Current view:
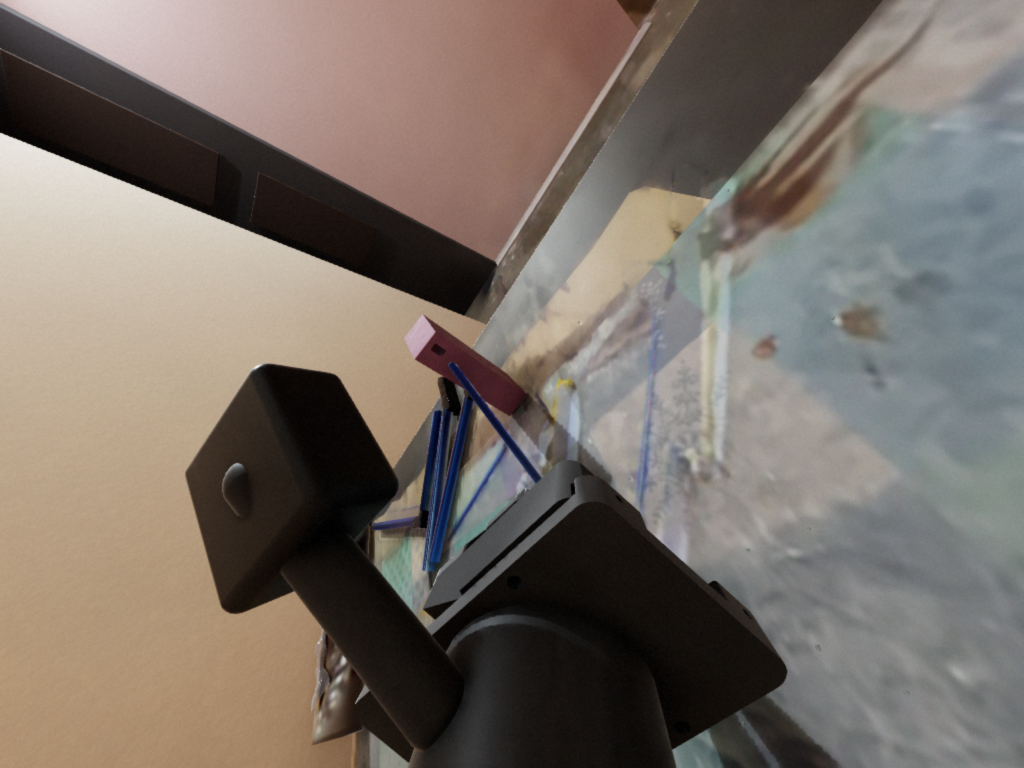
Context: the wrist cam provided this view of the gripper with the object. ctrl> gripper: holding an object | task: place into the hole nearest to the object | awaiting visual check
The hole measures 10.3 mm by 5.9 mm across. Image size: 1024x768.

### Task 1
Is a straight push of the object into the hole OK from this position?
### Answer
No. Swing the object's tail end 13 degrees to the left and 22 degrees toward the top of the picture, pivoting on its leading end. Twist it 12 degrees anticlockwise, as seen from its tail end. Shift the object 5.7 mm to the left and 6.6 mm toward the top of the picture. Then guide it straight in.

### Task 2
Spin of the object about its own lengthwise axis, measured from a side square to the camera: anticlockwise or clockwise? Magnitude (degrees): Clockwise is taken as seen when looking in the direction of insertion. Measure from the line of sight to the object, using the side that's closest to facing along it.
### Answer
anticlockwise, 7 degrees

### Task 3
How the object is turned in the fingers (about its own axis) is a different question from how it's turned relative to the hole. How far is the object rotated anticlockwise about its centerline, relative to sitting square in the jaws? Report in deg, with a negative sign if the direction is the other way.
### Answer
-16

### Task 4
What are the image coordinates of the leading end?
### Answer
(452, 365)

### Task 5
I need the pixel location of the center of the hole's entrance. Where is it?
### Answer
(438, 350)

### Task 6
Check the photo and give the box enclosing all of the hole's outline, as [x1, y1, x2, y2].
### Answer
[430, 343, 446, 357]

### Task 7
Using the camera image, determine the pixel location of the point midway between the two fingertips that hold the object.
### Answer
(551, 493)

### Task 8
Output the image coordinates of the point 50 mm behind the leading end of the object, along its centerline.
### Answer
(492, 418)

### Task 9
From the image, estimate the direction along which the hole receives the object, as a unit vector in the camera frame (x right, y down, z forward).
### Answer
[-0.41, -0.45, 0.79]

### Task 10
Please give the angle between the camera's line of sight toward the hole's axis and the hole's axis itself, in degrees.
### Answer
26 degrees

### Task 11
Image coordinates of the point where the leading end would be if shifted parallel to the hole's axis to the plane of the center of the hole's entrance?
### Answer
(447, 357)

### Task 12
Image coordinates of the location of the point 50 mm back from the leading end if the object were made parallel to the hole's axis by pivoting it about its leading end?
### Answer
(477, 401)
